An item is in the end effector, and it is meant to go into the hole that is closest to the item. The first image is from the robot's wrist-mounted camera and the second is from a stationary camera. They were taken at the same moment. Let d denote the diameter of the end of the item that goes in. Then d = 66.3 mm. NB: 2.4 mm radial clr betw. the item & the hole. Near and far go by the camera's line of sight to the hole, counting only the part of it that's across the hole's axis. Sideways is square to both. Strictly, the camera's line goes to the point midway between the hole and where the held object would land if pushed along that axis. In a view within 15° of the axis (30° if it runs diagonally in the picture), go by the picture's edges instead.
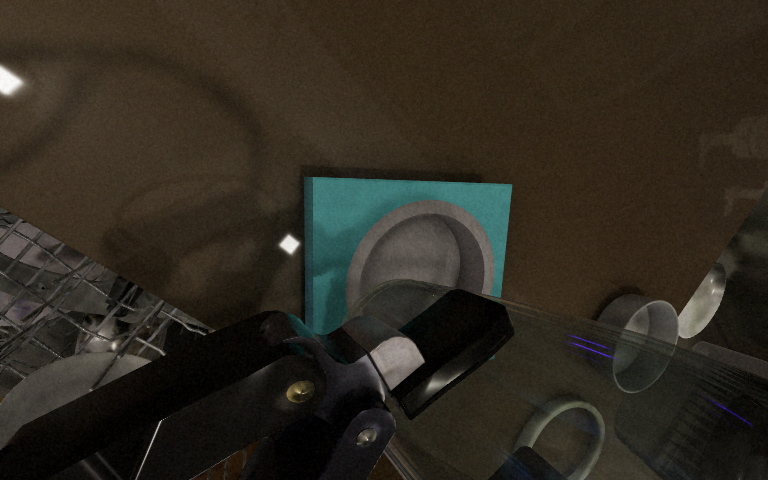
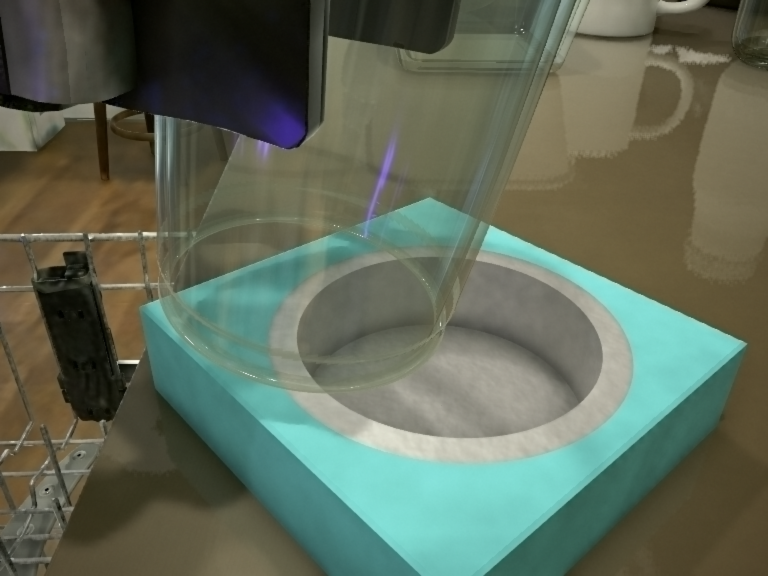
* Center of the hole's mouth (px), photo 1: (426, 283)
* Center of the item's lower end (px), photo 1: (395, 346)
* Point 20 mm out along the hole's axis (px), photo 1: (447, 296)
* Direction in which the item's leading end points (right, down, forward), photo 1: [-0.52, -0.06, 0.85]
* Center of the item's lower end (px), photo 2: (306, 294)
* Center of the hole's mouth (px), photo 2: (448, 330)
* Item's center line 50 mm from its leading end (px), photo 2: (348, 81)
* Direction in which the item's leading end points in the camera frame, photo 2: [-0.22, 0.80, 0.57]
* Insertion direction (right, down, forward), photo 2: [-0.02, 0.85, 0.53]
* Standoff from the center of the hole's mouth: 10.6 mm
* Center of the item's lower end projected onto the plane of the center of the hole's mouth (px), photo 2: (308, 332)
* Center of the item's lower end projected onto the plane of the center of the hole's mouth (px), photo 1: (386, 336)
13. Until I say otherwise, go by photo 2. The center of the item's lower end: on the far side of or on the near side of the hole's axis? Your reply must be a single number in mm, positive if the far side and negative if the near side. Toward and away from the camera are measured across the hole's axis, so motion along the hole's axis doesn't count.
-1.9
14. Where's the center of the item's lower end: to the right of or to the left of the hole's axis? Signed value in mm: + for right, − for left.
-32.9
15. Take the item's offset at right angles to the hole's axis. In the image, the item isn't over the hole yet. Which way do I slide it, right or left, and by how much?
Right, 32.9 mm
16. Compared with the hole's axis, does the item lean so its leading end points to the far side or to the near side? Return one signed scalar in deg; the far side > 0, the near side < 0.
3
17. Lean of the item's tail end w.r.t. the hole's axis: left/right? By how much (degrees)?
Right, 11 degrees
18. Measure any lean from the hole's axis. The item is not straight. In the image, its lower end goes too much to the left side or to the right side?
left
